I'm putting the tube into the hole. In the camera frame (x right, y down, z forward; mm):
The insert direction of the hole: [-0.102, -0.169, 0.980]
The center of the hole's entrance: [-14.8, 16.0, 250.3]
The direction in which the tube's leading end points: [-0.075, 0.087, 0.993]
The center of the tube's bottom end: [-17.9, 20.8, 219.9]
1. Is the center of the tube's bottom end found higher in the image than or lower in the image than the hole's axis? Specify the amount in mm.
Higher, 0.4 mm

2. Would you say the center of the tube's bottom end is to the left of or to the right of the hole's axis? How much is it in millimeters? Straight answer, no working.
Left, 6.2 mm

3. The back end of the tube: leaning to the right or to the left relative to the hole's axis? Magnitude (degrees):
Left, 1°

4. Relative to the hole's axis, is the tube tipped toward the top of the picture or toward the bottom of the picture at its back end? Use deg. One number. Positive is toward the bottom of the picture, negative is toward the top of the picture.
-15
